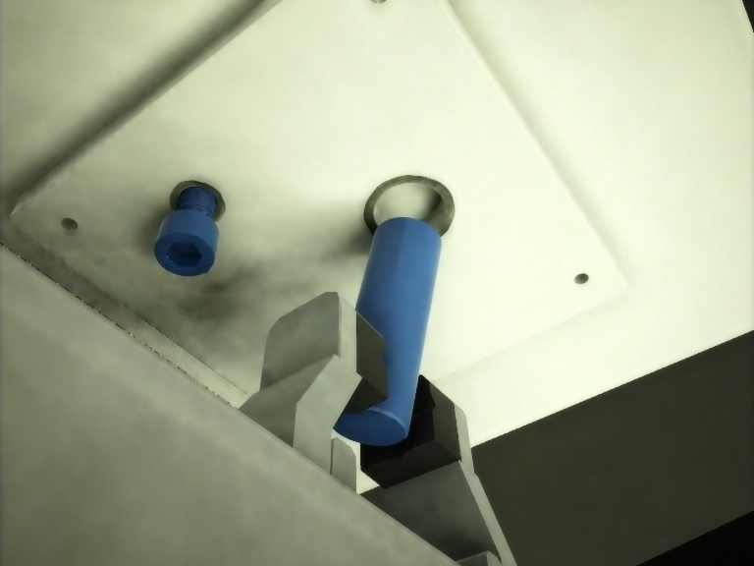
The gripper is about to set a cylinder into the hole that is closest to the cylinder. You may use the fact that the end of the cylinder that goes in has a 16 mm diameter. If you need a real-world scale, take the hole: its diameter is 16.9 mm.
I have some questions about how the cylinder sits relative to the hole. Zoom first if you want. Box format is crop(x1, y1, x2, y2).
crop(240, 100, 610, 470)
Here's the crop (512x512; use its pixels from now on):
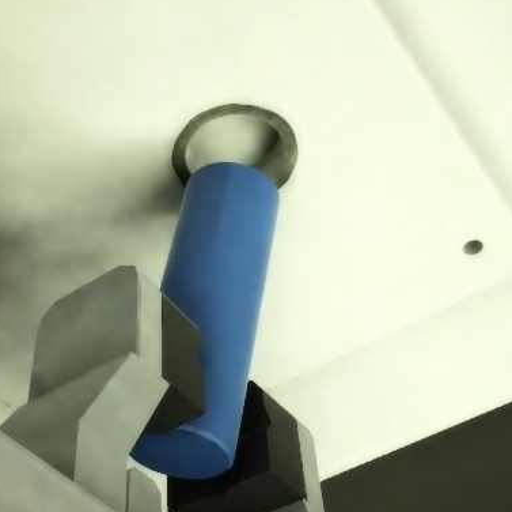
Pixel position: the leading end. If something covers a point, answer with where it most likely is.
[233, 193]
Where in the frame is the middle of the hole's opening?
[235, 156]
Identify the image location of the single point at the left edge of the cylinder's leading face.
[187, 190]
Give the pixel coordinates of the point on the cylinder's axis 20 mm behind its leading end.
[213, 287]
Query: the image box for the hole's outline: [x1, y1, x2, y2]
[185, 114, 285, 195]
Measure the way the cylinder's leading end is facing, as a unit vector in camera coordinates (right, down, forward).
[0.18, -0.77, 0.61]
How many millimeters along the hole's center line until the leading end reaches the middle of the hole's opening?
5.7 mm
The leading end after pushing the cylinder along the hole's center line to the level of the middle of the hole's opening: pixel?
[231, 172]
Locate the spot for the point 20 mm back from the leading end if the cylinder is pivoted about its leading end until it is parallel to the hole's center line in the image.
[241, 275]
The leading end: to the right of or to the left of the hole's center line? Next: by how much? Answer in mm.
0.9 mm left
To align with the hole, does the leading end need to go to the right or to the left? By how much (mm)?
0.9 mm right
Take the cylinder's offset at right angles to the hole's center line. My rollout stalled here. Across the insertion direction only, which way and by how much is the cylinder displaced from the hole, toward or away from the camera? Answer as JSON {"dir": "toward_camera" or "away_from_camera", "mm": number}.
{"dir": "away_from_camera", "mm": 3.4}
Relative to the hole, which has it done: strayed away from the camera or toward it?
away
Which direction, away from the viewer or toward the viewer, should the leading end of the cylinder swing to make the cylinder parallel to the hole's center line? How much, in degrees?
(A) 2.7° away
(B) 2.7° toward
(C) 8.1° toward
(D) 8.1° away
D
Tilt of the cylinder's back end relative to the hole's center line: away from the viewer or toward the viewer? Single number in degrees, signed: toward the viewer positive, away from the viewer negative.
-8.1
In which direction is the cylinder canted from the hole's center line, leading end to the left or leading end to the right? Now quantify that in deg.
13.1° right
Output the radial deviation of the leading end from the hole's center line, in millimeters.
3.5
